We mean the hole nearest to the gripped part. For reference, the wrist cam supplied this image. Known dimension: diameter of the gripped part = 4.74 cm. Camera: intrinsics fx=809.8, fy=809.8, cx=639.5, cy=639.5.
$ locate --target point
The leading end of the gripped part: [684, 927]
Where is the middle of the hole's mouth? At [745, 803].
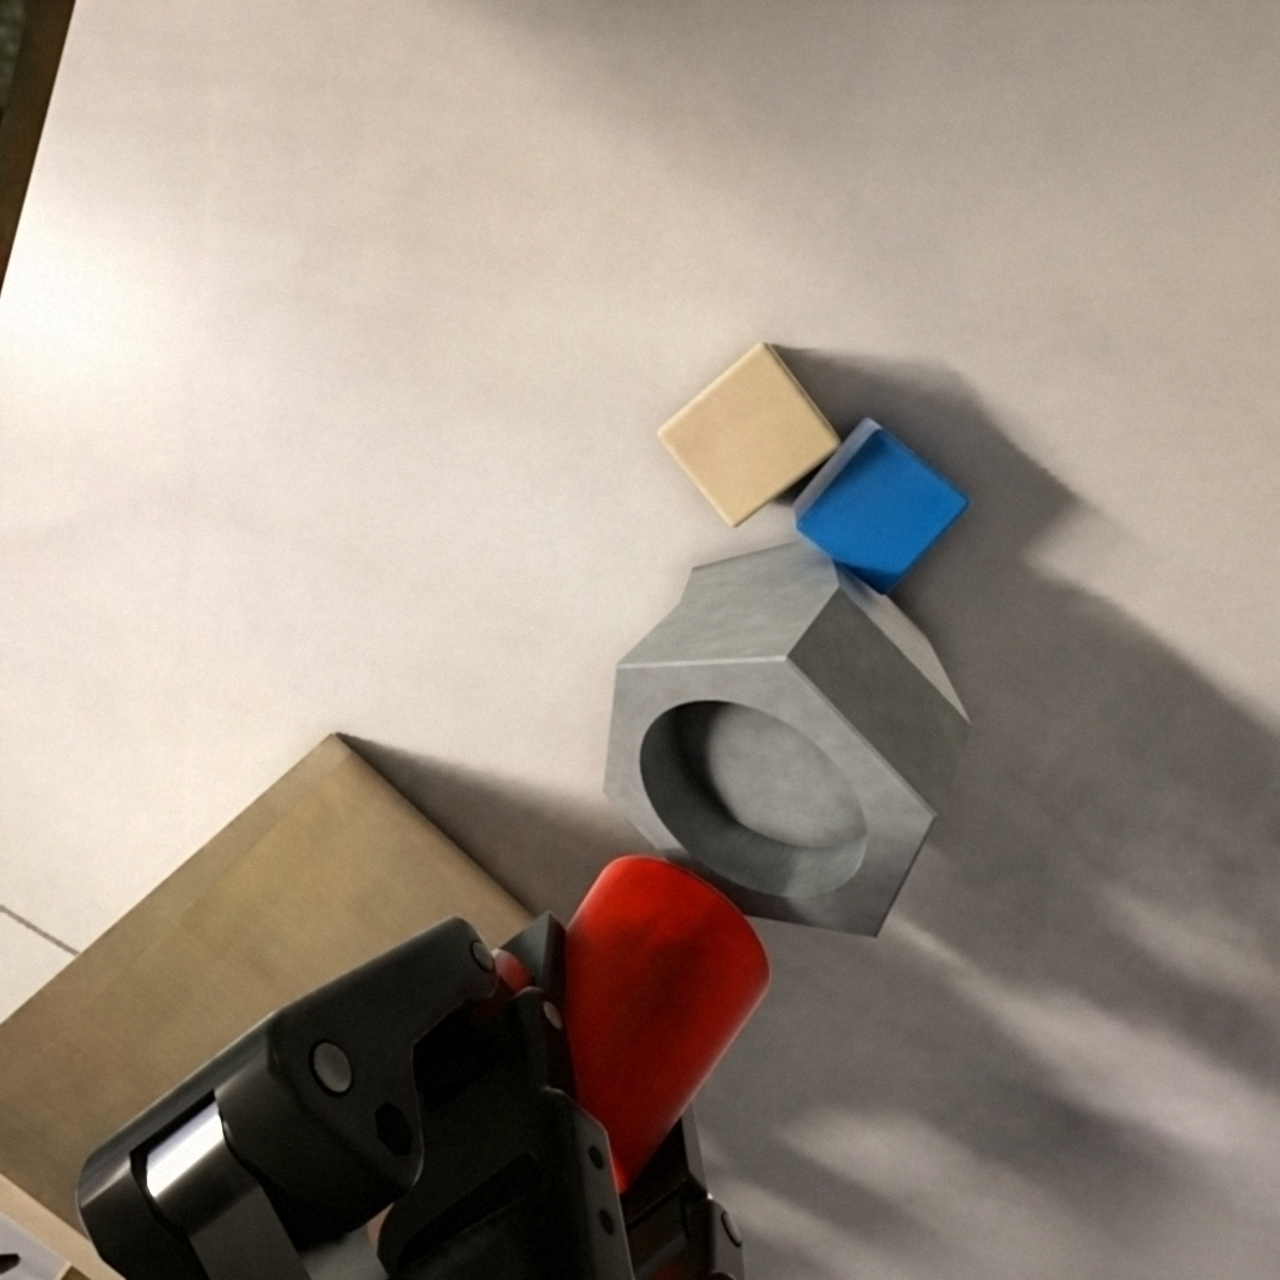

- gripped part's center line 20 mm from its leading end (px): [639, 993]
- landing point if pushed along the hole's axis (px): [699, 902]
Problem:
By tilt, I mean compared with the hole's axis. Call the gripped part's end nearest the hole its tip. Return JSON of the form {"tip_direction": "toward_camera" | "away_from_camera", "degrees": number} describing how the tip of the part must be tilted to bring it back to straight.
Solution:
{"tip_direction": "away_from_camera", "degrees": 3.0}
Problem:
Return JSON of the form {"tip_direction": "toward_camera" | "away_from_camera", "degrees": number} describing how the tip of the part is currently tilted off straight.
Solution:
{"tip_direction": "toward_camera", "degrees": 3.0}
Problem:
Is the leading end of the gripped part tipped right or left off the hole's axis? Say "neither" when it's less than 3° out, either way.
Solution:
neither
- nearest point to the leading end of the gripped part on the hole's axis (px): [728, 828]
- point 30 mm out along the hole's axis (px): [680, 902]
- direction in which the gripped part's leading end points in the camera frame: [0.54, -0.51, 0.67]
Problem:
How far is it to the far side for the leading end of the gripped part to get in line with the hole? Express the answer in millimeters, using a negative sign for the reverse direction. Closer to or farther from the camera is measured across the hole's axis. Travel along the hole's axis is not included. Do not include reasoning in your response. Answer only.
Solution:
-40.9
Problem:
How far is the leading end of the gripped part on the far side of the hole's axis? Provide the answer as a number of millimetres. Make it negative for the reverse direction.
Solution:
40.9
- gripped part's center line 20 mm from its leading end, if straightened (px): [642, 993]
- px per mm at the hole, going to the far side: 3.0
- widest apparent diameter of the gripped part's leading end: 201 px
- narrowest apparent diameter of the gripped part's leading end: 97 px
